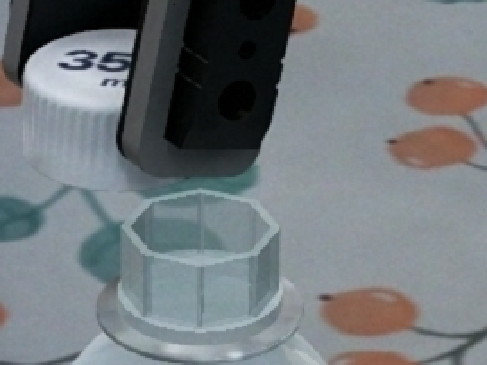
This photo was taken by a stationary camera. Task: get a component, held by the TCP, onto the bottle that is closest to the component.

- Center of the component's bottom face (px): (119, 150)
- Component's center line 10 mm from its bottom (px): (119, 92)
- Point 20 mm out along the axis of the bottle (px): (201, 113)
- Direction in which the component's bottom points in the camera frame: [-0.04, 0.89, 0.45]
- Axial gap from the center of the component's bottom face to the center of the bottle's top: 8.2 mm
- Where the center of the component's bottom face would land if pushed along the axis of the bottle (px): (119, 196)
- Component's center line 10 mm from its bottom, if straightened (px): (119, 93)

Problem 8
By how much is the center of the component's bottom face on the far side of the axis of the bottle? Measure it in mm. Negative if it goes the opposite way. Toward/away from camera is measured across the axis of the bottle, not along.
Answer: 9.7

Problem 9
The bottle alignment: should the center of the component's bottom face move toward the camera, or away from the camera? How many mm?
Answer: Toward, 9.7 mm

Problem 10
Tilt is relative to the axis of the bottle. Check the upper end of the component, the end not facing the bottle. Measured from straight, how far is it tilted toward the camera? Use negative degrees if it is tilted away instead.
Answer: -2.3°
